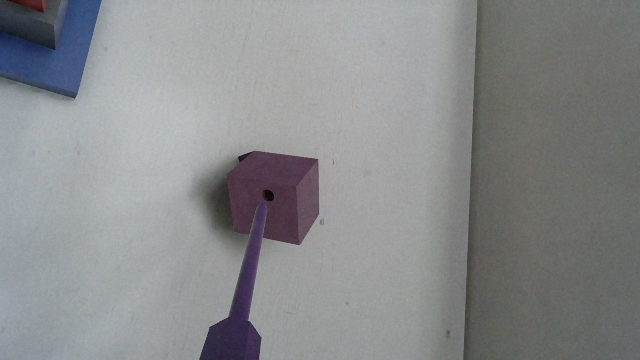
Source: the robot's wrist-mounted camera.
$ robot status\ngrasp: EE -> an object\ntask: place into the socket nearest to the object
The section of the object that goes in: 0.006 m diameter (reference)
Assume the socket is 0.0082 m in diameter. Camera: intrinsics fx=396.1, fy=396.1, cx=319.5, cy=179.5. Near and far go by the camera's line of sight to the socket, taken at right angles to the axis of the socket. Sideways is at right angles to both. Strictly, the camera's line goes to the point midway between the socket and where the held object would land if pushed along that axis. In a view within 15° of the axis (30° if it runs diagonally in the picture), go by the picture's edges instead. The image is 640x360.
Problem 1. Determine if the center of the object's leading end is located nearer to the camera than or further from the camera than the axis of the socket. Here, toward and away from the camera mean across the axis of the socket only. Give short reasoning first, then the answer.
Leading end at (263, 202), socket at (267, 195)
Gap along the axis ≈ 12.4 mm
Pushed straight in, it lands at (272, 191)
Its miss has a component of 5.9 px nearer to the camera
Scale that way ≈ 1.31 px/mm
Offset = 5.9 / 1.31 = 4.5 mm
So: nearer

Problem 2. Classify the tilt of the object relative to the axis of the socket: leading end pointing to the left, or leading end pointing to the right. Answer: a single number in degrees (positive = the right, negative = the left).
-9

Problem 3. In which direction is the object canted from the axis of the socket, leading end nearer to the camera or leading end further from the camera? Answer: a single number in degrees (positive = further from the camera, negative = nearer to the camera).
25

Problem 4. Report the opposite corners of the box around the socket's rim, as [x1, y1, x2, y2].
[261, 189, 274, 201]

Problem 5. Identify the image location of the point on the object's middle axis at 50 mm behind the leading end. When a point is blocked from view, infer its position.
(255, 236)

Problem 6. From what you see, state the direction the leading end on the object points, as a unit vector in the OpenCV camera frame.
[-0.07, -0.25, 0.97]

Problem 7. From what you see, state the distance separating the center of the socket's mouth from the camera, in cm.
23.9 cm
